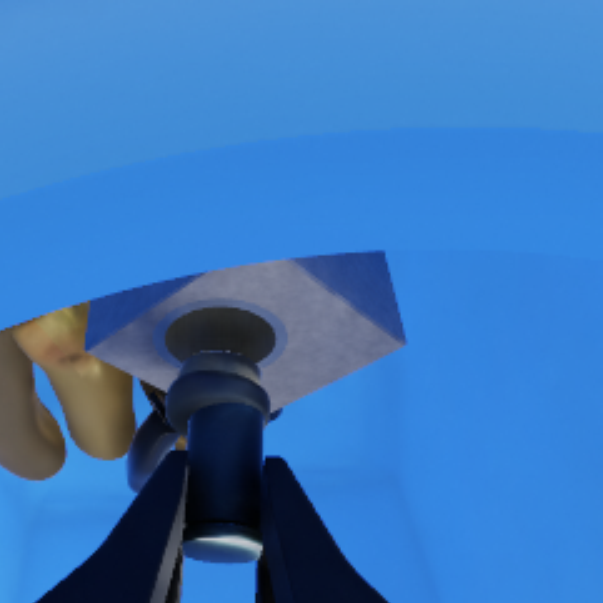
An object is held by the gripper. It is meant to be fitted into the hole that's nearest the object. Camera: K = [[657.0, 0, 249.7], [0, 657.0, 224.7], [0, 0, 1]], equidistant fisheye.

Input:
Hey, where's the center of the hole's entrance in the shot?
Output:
x=220, y=341
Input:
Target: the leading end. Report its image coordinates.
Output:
x=220, y=368
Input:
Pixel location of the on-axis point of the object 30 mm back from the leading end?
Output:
x=210, y=523
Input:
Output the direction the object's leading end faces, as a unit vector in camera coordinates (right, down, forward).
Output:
[0.03, -0.71, 0.71]
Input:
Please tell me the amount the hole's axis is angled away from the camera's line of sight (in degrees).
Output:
55°
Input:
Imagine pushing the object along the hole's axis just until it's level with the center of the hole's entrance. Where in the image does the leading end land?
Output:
x=219, y=340
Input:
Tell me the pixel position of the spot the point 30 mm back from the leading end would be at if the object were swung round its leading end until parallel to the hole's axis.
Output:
x=226, y=523
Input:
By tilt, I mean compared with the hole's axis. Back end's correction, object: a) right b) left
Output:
a
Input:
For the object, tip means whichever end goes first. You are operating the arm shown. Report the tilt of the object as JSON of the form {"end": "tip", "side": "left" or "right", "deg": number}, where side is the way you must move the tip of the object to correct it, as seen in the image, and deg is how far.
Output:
{"end": "tip", "side": "left", "deg": 5}
